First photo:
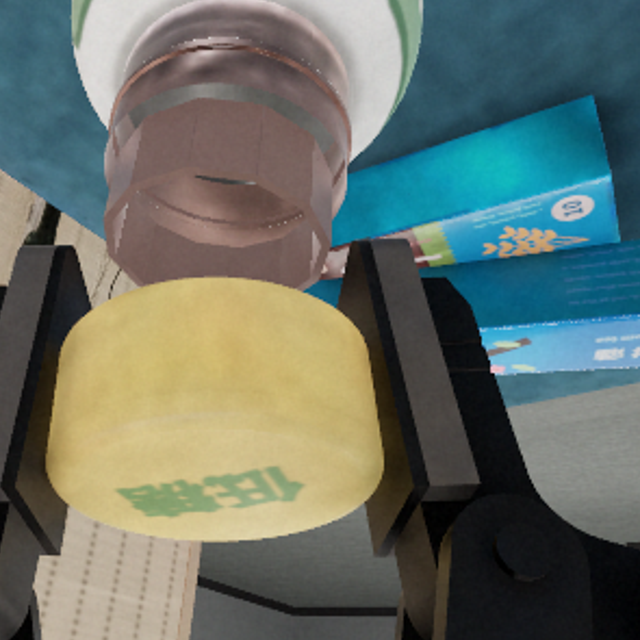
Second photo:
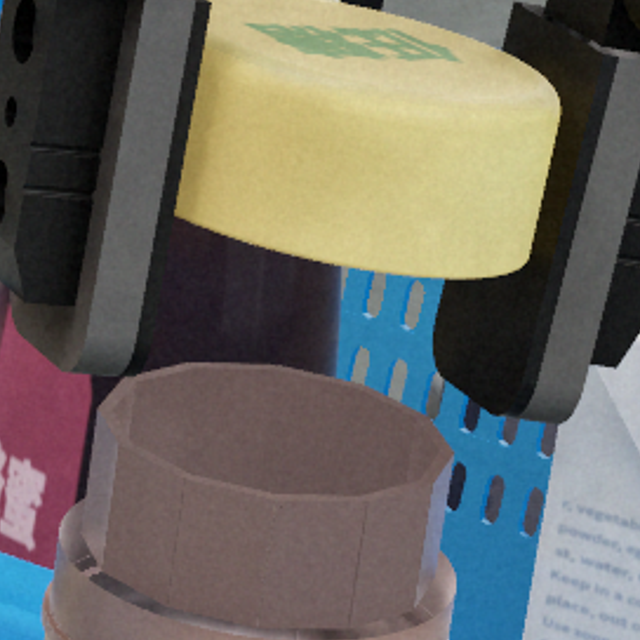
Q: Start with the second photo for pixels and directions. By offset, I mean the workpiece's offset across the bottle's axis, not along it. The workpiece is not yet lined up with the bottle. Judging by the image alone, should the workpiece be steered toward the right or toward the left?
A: Toward the left

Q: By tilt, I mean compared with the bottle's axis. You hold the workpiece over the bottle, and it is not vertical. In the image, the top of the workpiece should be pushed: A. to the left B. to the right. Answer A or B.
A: A

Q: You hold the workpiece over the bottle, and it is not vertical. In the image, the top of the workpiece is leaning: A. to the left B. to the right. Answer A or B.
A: B

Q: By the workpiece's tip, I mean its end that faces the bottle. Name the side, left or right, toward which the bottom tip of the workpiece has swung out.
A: left

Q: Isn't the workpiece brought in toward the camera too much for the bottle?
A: No

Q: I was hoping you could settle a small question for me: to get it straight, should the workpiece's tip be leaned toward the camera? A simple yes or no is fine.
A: No

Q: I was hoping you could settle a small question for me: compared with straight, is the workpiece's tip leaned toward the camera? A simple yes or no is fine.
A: Yes

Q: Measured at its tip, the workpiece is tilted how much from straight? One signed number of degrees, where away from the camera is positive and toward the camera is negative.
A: -7°
